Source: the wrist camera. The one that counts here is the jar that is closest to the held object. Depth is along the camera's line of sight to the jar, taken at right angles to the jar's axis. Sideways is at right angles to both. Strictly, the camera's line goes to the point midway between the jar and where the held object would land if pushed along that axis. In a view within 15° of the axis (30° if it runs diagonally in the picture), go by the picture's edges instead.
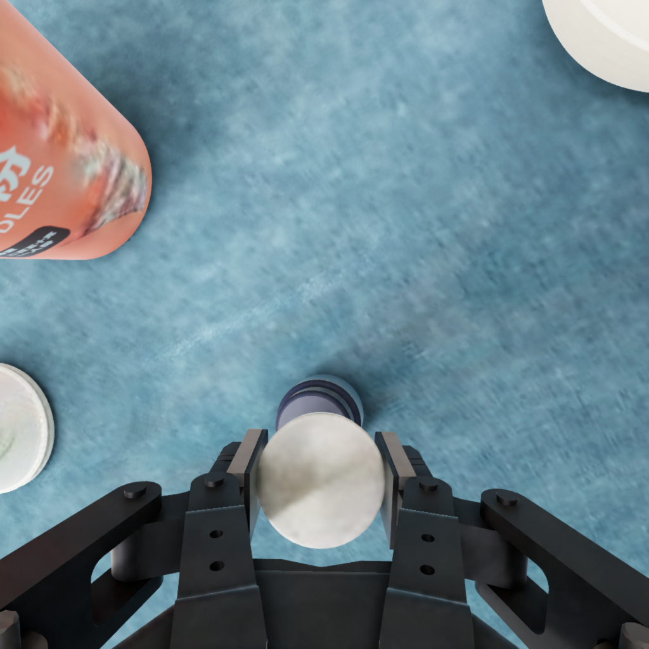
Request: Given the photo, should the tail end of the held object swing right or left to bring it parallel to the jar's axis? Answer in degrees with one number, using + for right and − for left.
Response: -3
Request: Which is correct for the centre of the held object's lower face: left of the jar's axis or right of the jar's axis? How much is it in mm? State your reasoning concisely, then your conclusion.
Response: Leading end at (321, 472), jar at (312, 430)
Gap along the axis ≈ 38.8 mm
Pushed straight on, it lands at (336, 437)
Its miss has a component of 24.3 px right
Scale that way ≈ 2.34 px/mm
Offset = 24.3 / 2.34 = 10.4 mm
Answer: right, 10.4 mm
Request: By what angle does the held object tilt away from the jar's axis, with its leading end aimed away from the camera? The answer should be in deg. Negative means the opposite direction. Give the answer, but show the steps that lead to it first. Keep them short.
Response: If it were straight, the held object would be seen about 24° from end-on
It's seen about 9° from end-on
Its tail end leans 24 - 9 = 15° closer to the camera, so its leading end points farther from the camera
Answer: 15
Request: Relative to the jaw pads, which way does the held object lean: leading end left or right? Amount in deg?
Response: 0 degrees
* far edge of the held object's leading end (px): (291, 528)
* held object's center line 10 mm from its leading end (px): (321, 478)
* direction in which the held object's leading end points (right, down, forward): [-0.01, 0.17, 0.98]
